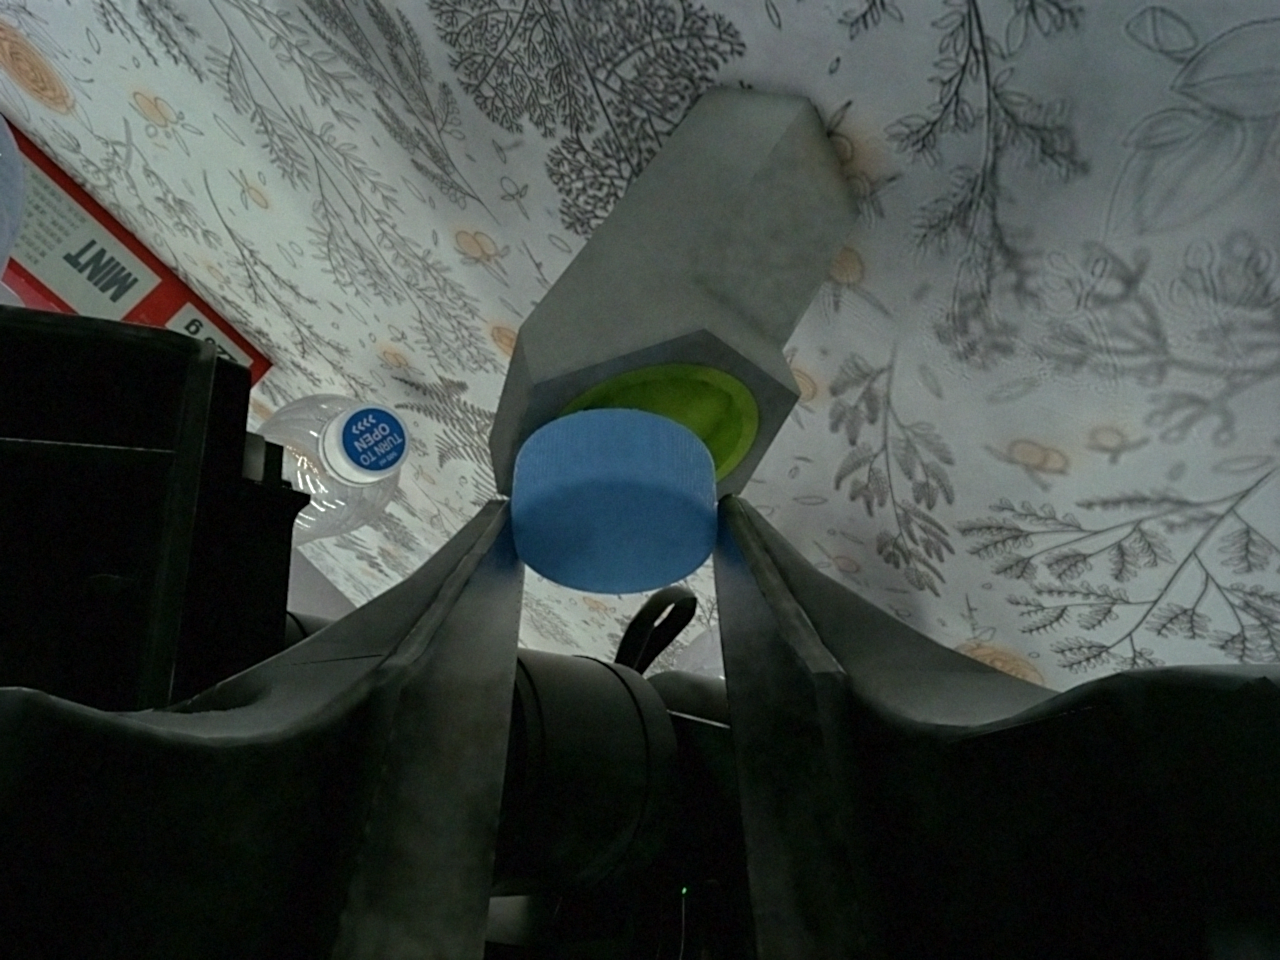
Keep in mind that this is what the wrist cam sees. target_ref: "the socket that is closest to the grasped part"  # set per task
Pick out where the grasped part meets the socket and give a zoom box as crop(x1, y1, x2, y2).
crop(350, 70, 930, 650)
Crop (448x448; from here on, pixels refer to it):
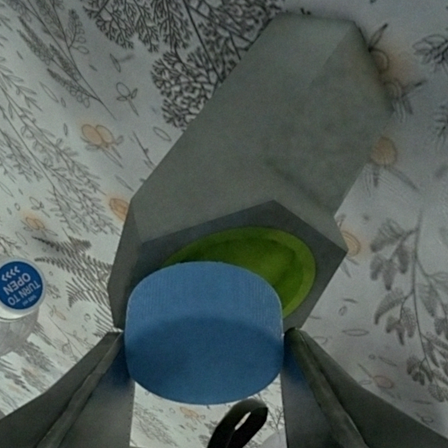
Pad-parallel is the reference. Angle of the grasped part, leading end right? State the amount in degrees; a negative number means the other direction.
1
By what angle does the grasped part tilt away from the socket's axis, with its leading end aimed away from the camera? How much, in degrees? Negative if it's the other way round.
3
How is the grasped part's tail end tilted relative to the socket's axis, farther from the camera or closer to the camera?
Closer
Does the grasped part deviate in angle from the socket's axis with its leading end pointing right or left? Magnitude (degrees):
13° right
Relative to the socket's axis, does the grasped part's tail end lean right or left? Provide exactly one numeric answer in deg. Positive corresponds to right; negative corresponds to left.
-13
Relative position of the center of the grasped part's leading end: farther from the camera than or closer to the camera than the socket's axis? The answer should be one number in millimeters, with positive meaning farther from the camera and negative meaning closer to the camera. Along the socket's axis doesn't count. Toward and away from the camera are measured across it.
-10.5
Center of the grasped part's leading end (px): (204, 312)
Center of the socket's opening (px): (231, 290)
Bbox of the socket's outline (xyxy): [157, 237, 303, 336]
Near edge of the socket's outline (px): (218, 241)
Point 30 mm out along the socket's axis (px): (266, 398)
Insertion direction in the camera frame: [-0.23, -0.78, 0.58]
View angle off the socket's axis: 52°
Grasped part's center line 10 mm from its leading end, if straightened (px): (215, 349)
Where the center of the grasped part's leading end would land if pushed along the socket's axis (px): (193, 271)
